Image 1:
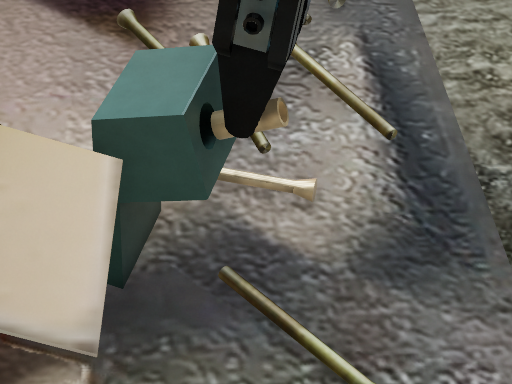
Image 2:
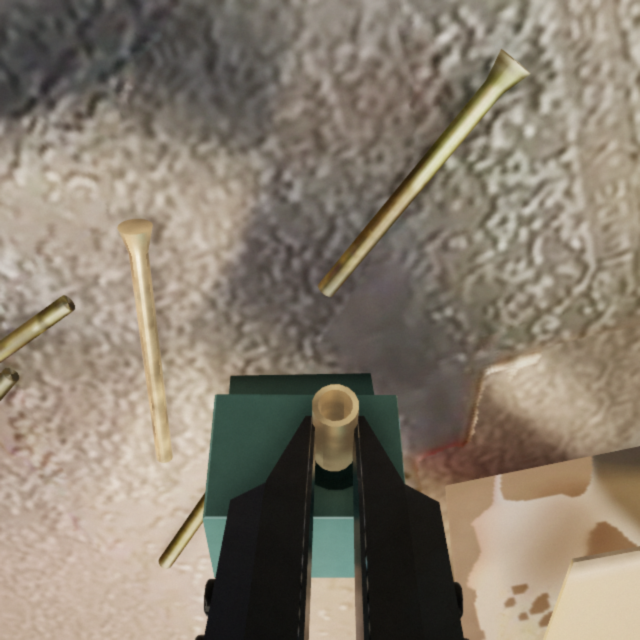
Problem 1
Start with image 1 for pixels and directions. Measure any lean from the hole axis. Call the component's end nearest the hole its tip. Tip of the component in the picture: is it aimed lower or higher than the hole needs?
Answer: lower
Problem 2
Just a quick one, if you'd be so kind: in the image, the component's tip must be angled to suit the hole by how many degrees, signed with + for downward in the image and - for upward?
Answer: -8°
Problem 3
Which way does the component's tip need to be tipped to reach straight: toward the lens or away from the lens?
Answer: Toward the lens, by 3°.
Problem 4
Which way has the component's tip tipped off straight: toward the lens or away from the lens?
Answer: Away from the lens, by 3°.
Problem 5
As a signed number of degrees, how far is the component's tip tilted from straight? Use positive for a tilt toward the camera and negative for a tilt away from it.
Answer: -3°
